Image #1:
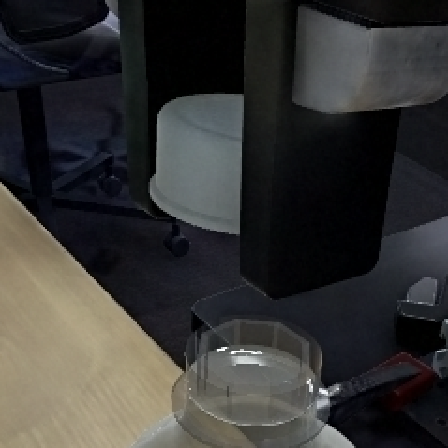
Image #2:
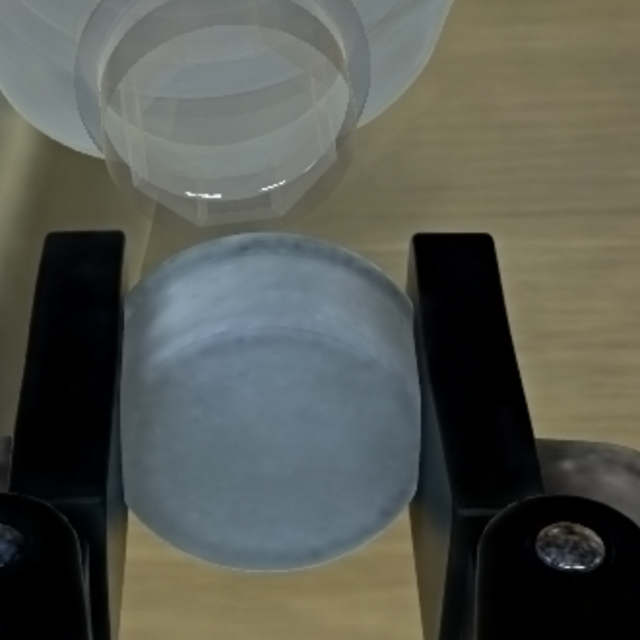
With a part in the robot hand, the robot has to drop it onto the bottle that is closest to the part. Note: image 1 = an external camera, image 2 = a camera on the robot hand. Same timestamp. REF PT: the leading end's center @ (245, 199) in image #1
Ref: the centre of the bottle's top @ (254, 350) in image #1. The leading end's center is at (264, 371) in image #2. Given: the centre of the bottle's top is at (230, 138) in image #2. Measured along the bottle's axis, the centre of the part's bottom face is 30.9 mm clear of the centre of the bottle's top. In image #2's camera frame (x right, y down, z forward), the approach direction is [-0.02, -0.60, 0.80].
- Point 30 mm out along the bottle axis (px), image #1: (264, 196)
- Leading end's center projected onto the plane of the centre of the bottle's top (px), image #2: (238, 174)
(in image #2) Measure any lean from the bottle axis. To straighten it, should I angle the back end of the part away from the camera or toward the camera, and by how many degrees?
Away from the camera, 4 degrees
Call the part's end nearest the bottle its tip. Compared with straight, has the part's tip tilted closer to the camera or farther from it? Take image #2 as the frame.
Farther from the camera.
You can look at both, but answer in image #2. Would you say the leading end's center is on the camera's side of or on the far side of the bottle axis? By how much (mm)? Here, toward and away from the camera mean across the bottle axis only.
4.4 mm to the far side
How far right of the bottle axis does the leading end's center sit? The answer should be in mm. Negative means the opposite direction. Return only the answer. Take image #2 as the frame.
+0.3
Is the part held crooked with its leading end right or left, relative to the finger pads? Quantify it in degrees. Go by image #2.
0°
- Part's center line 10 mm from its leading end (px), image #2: (267, 441)
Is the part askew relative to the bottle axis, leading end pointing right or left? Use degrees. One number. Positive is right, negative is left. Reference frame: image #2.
+3
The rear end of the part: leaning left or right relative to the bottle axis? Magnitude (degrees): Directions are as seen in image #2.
3° left
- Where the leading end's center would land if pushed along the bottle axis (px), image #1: (237, 360)
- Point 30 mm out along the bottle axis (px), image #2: (254, 326)
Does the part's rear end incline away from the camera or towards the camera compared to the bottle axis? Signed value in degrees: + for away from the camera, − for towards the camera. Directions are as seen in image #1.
+5
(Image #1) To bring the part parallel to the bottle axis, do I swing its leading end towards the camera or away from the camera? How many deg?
5° away
